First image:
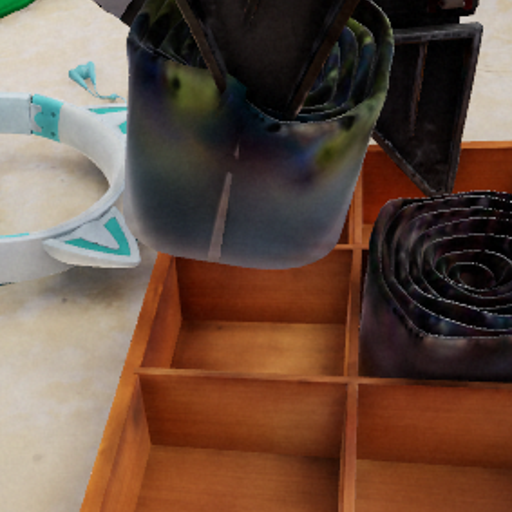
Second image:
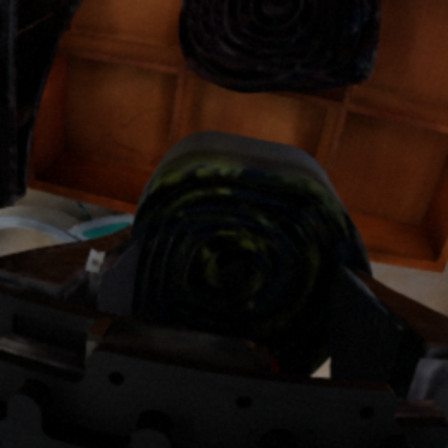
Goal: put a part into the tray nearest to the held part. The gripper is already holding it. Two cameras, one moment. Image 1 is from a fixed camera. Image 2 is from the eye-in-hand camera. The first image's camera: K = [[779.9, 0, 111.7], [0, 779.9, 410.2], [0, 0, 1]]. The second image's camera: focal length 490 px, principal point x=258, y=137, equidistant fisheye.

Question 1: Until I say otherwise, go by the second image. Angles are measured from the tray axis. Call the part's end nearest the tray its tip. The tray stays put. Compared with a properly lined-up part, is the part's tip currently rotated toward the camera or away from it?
The tip is rotated 11° away from the camera.

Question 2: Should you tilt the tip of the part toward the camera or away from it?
toward

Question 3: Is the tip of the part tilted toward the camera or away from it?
away

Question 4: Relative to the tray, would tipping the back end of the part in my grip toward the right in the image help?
No

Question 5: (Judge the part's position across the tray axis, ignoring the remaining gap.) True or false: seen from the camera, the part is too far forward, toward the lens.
False

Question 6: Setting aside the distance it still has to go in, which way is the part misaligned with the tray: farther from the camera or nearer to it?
Farther

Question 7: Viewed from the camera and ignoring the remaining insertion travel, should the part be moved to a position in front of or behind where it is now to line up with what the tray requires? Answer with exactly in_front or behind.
in_front
